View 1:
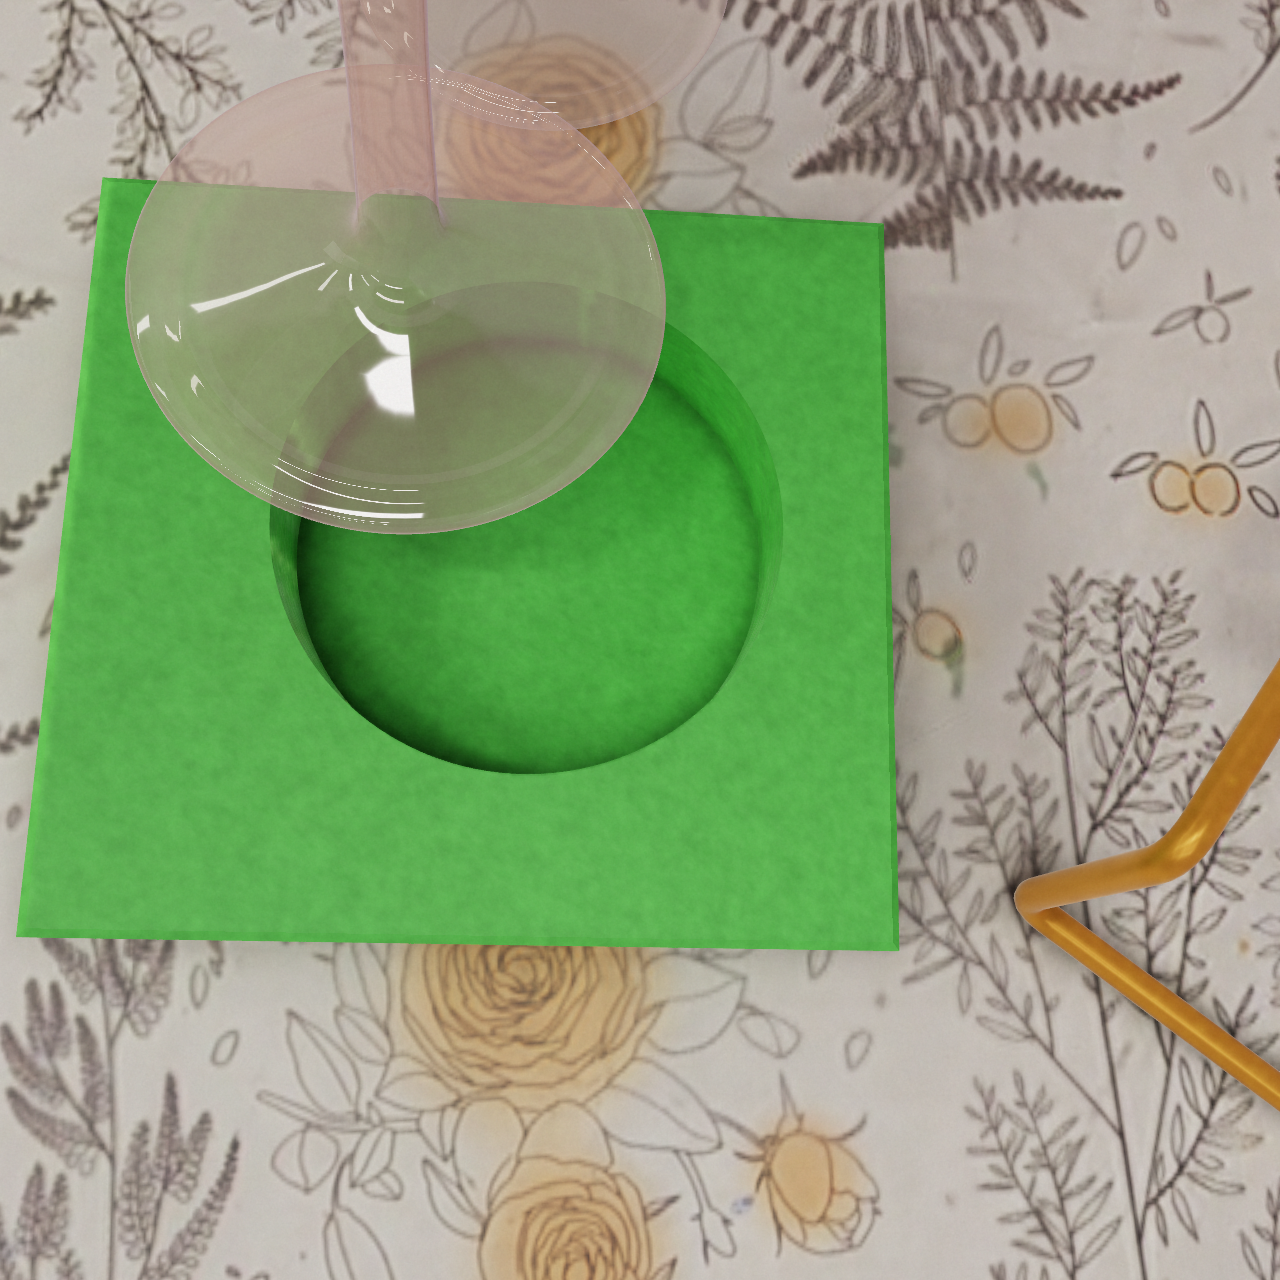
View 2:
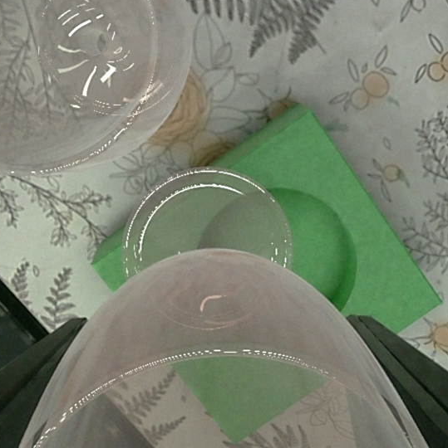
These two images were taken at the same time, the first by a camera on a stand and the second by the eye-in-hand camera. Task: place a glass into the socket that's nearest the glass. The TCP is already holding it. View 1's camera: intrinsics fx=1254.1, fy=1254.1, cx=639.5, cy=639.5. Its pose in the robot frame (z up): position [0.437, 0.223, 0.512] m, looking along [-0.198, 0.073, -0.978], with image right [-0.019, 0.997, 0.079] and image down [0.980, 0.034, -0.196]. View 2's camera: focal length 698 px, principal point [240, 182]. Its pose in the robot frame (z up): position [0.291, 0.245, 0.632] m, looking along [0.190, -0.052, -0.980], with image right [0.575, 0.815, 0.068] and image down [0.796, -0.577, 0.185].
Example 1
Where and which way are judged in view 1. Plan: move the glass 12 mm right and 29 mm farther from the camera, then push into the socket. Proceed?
Not yet. That move goes the wrong way. Tilt the glass's back end 4 deg left and 5 deg closer to the camera, pivoting on its leading end. Move the glass 12 mm right and 29 mm closer to the camera. Then slide it straight in.
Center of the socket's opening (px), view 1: [530, 518]
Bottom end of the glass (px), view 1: [404, 293]
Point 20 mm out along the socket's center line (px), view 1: [529, 471]
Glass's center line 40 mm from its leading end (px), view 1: [388, 76]
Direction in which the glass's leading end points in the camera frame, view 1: [-0.14, 0.29, 0.95]
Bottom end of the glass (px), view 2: [207, 251]
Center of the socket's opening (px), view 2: [276, 268]
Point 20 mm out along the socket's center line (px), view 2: [281, 283]
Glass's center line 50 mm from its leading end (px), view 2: [209, 276]
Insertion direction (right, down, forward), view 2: [-0.07, -0.18, 0.98]
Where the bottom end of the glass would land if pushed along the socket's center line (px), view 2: [207, 243]
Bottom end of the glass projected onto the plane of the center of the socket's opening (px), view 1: [413, 333]

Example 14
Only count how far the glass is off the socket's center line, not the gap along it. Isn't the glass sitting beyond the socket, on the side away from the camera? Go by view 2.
No

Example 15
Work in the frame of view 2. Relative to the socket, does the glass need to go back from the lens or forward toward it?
Back from the lens, 18 mm.
